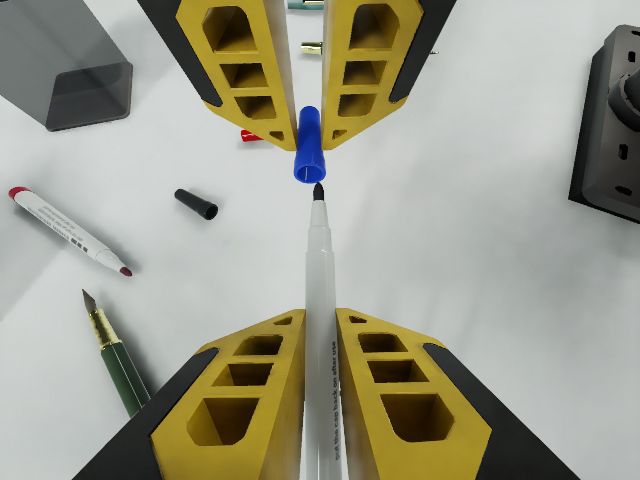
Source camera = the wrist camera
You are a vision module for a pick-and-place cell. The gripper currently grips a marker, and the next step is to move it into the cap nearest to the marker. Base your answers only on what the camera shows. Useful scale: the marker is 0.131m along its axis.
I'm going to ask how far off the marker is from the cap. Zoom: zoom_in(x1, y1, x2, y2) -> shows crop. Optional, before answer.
zoom_in(250, 130, 370, 250)
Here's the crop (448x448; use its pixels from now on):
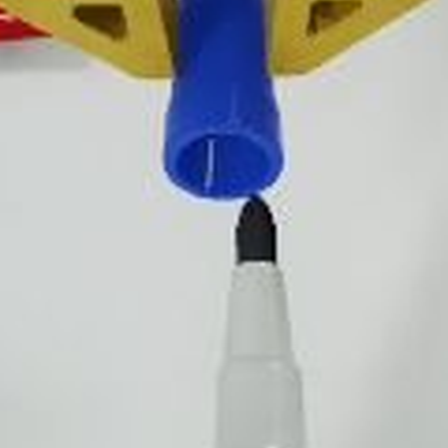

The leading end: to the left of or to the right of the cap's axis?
right

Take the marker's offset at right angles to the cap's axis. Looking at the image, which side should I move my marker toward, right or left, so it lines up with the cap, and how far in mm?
Left, 4 mm

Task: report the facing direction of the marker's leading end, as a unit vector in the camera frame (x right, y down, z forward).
[-0.02, -0.98, 0.19]

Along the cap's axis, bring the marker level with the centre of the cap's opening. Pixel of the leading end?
(254, 156)

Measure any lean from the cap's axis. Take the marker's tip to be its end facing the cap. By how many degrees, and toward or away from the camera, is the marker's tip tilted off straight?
11.6 degrees, toward the camera.

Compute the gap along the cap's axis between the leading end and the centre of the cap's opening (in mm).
5

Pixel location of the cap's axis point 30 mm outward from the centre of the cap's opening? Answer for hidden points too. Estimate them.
(224, 410)

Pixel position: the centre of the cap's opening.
(223, 166)

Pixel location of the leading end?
(255, 195)

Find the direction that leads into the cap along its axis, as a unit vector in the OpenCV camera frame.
[-0.02, -0.92, 0.38]

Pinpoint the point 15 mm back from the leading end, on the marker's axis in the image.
(258, 327)

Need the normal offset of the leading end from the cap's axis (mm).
4
